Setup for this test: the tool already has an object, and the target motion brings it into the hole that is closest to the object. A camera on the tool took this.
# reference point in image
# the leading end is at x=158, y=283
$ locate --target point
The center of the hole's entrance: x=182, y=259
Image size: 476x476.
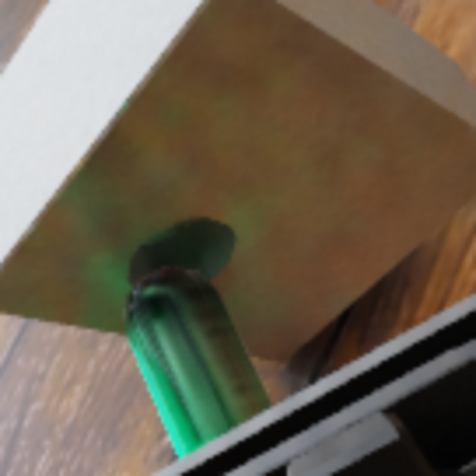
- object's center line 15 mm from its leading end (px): x=188, y=349
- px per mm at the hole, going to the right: 5.5
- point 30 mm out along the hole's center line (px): x=243, y=394
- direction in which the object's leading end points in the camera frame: [-0.38, -0.85, 0.36]
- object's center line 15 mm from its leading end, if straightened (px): x=186, y=348
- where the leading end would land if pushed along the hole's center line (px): x=156, y=277
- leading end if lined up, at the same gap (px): x=184, y=264

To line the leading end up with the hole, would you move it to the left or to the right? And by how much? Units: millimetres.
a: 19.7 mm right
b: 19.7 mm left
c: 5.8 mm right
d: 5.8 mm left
c

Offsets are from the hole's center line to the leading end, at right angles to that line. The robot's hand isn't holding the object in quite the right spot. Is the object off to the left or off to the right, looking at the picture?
It's off to the left.

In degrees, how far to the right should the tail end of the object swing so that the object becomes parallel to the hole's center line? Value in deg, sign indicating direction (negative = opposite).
-1

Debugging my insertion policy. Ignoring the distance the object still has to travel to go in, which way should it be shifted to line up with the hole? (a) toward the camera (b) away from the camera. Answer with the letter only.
a

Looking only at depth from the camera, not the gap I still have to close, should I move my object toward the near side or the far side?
Toward the near side.
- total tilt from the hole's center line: 2°
